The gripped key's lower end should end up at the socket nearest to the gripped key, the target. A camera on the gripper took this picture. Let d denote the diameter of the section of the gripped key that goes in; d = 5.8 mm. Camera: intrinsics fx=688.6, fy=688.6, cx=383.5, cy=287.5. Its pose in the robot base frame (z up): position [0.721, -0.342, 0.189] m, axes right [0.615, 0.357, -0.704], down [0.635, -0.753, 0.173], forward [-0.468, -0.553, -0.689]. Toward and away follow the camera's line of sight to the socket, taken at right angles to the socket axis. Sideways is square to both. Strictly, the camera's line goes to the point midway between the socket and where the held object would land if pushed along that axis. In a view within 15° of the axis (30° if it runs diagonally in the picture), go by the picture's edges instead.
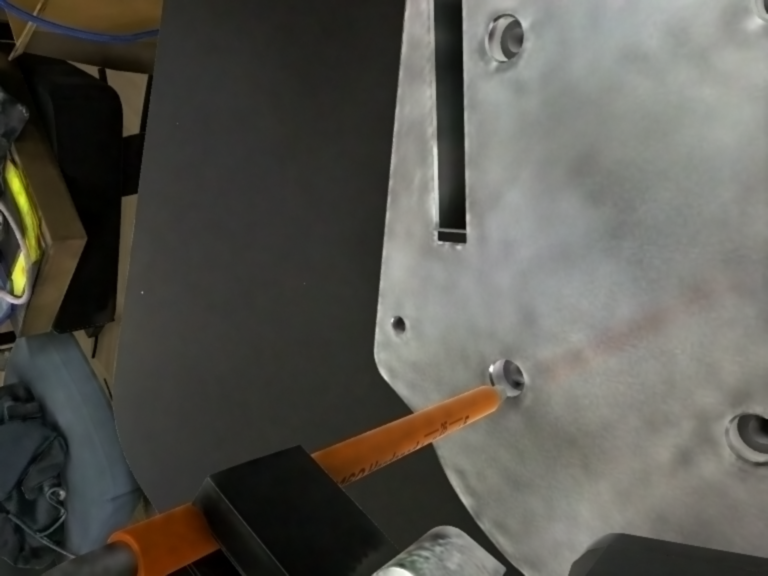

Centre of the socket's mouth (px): [506, 378]
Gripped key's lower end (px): [500, 392]
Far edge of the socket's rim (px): [493, 384]
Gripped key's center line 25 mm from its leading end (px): [469, 406]
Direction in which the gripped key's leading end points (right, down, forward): [0.49, -0.02, 0.87]
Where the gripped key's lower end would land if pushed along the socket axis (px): [507, 389]
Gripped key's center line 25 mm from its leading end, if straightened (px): [448, 417]
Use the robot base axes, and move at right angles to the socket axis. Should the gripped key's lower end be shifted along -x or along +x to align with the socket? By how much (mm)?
2 mm -x
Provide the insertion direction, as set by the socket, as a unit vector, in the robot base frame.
[0.00, 0.00, -1.00]
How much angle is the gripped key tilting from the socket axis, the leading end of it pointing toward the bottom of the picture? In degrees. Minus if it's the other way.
1
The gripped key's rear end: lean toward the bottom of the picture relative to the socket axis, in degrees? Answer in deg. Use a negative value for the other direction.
-1
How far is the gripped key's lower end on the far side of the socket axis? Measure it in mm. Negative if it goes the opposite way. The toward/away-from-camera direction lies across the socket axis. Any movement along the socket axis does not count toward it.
2
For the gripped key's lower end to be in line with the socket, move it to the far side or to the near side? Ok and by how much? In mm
2 mm to the near side
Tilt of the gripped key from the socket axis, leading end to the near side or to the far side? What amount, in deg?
18° to the far side
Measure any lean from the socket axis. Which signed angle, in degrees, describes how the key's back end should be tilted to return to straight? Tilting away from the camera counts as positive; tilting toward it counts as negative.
+18°
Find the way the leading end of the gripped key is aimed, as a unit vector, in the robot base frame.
[-0.12, -0.29, -0.95]
